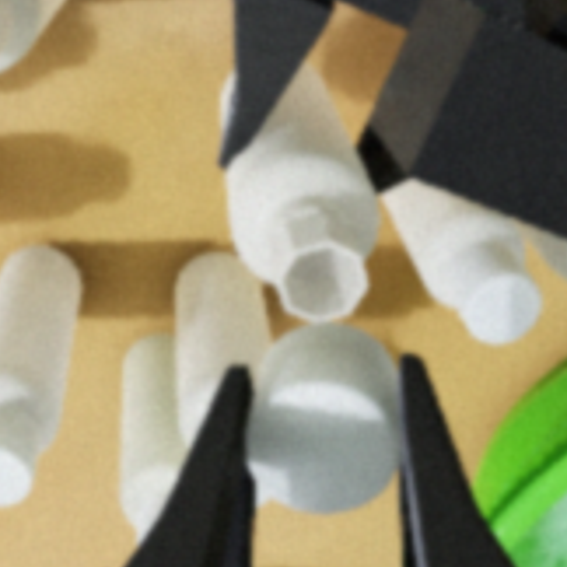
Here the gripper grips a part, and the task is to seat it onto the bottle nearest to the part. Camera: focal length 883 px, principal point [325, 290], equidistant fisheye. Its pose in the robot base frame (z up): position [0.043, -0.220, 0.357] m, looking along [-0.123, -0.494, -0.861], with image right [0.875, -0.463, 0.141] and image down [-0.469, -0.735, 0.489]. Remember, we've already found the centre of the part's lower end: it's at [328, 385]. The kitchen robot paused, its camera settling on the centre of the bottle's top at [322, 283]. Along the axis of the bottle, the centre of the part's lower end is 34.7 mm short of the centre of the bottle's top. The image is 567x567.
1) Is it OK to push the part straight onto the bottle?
Not yet. Swing the part's tail end 8° to the right and 10° further from the camera, pivoting on its leading end. Move the part 4 mm to the right. Then push it straight on.
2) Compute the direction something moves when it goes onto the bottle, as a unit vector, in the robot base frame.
[0.00, 0.00, -1.00]
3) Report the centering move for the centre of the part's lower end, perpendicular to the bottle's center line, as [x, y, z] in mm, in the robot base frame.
[4.1, -0.6, 0.0]
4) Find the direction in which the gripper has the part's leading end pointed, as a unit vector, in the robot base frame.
[0.10, -0.21, -0.97]
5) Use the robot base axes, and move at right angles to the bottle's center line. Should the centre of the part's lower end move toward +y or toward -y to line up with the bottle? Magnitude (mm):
-y, 1 mm
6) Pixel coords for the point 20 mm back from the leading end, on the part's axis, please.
[323, 444]
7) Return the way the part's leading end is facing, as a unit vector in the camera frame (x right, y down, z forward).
[0.04, -0.37, 0.93]
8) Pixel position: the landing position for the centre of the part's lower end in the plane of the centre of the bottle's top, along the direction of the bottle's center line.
[304, 290]
